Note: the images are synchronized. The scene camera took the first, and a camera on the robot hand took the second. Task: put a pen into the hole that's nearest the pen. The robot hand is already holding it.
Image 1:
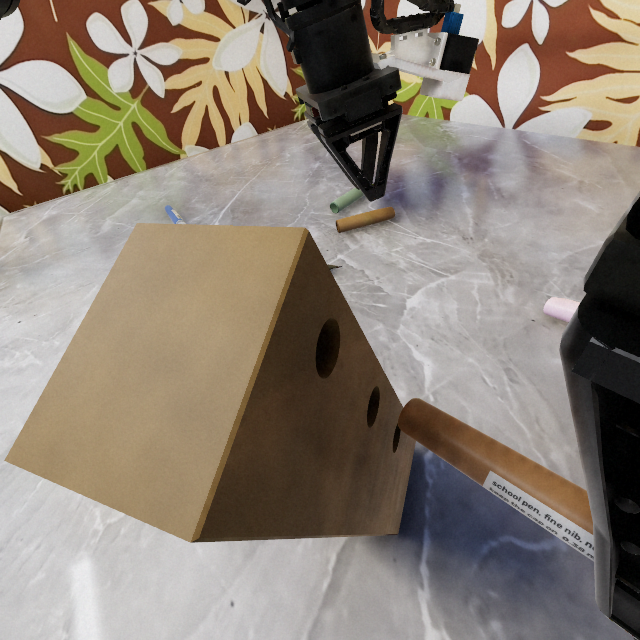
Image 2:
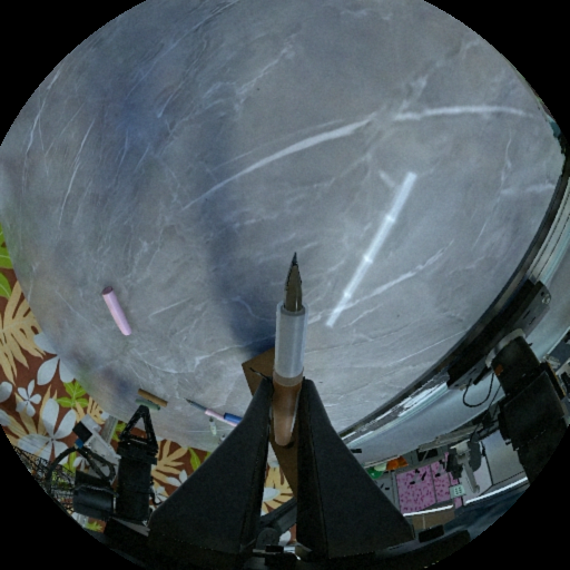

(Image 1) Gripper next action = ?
Tilt the pen's rear end 20° up in the image and 7° away from the camera, pivoting on its leading end. Shift the pen 0.6 mm down in the image and 0.6 mm away from the camera. Then slide it straight in.
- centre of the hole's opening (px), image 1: [373, 406]
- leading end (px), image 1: [404, 410]
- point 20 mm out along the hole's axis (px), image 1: [449, 422]
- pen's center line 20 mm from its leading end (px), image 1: [476, 455]
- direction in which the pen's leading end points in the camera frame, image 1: [-0.74, -0.40, 0.54]
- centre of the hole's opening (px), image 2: [286, 441]
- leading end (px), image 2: [282, 440]
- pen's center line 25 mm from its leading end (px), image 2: [283, 426]
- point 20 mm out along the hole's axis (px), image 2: [277, 434]
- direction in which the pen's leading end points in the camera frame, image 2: [-0.04, 0.87, 0.48]
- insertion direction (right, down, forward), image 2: [0.30, 0.78, 0.54]
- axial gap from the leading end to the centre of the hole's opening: 8.7 mm
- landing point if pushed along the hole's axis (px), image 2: [286, 442]
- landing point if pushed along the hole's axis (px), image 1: [373, 404]
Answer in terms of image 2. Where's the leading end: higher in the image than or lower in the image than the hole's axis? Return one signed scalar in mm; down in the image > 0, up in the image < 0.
0.8
